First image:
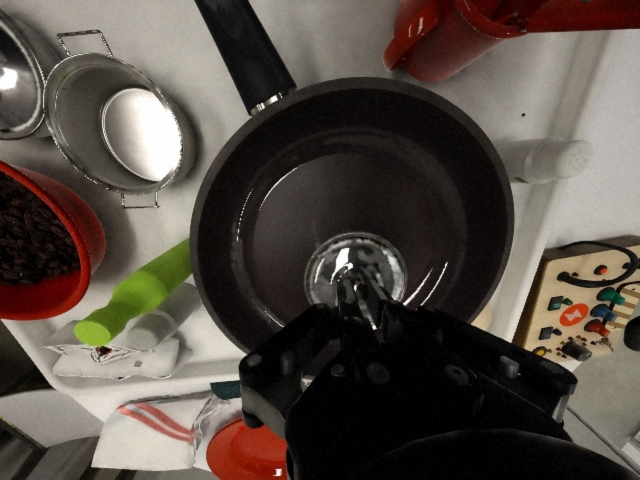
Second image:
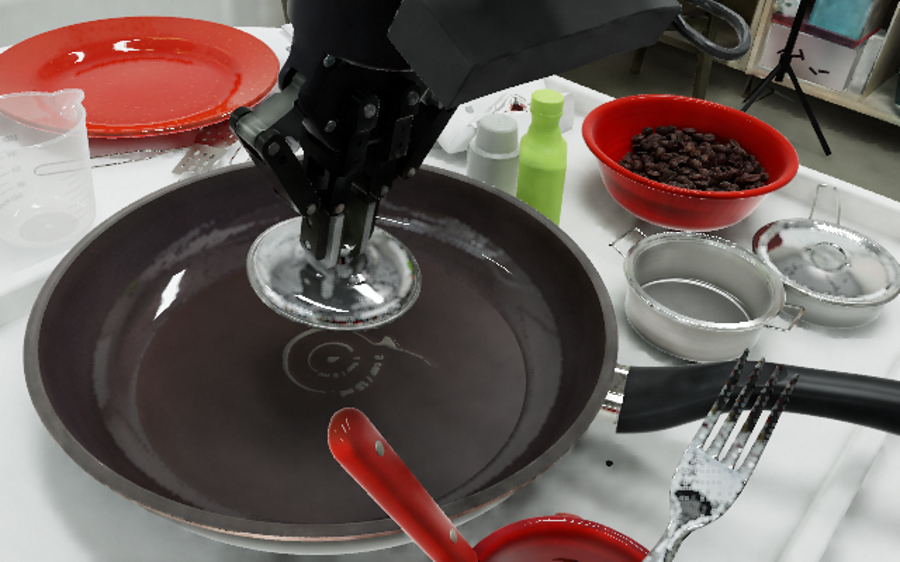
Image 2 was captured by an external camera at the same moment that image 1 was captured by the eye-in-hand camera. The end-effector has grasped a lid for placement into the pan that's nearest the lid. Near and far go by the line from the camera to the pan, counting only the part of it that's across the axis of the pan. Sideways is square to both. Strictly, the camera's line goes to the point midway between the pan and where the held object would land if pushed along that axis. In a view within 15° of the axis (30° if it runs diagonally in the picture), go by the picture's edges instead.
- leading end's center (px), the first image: [355, 281]
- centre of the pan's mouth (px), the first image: [355, 271]
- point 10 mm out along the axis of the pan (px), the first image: [357, 276]
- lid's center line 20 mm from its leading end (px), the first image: [359, 291]
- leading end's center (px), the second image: [335, 271]
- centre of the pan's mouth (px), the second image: [335, 294]
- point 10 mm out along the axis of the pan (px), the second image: [335, 280]
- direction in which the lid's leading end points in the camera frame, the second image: [-0.21, 0.74, 0.64]
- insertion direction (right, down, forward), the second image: [-0.06, 0.79, 0.61]
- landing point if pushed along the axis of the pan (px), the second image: [335, 289]
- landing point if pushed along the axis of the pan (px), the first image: [352, 274]
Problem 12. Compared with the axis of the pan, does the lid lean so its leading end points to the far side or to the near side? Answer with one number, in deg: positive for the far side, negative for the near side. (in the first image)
9
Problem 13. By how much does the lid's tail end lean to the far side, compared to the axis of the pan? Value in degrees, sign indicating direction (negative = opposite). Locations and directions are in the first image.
-9
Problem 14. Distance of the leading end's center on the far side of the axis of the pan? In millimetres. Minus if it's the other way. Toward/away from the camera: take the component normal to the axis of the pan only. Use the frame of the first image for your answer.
1.8
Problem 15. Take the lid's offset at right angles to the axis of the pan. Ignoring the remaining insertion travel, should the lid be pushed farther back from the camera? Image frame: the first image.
No.
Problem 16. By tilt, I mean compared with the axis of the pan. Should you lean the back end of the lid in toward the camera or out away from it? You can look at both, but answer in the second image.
away
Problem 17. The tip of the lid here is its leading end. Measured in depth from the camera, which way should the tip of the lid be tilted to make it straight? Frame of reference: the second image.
Toward the camera
